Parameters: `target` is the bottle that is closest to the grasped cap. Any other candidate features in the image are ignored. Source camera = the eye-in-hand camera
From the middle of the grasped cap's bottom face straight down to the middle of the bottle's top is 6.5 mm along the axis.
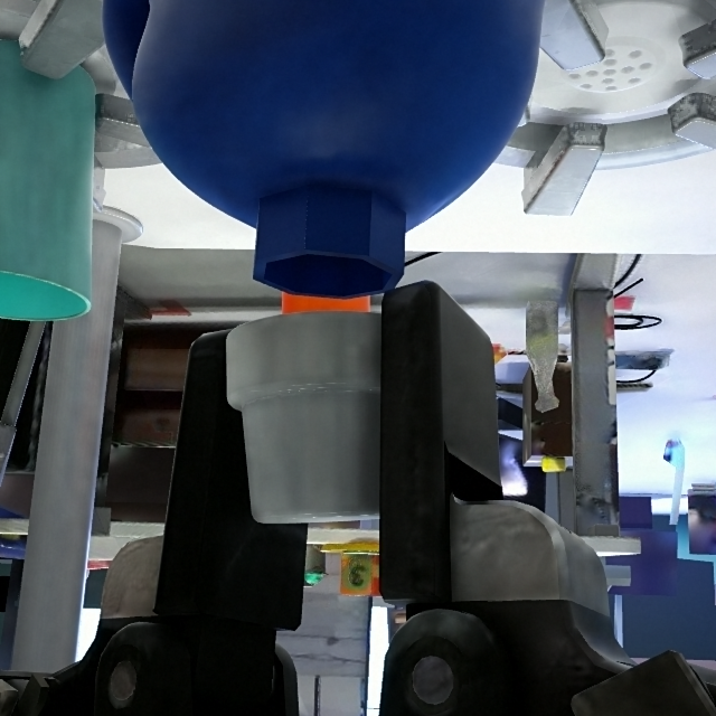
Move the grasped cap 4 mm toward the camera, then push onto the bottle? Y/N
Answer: No. Swing the grasped cap's rear end 4° left, pivoting on its leading end. Then make that move, and guide it straight on.

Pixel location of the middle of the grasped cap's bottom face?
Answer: [323, 334]

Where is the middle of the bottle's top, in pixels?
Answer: [327, 277]

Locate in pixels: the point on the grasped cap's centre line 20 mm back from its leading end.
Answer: [328, 490]

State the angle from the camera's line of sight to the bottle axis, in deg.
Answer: 71°

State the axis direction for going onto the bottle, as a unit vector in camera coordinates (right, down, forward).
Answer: [0.04, -0.97, 0.23]

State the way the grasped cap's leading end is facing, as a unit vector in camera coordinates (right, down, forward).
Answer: [-0.04, -0.98, 0.20]

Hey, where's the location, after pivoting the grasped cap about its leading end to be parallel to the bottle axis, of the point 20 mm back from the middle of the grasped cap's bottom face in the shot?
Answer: [316, 489]

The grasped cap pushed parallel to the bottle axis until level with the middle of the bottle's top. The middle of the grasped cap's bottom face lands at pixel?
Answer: [325, 286]
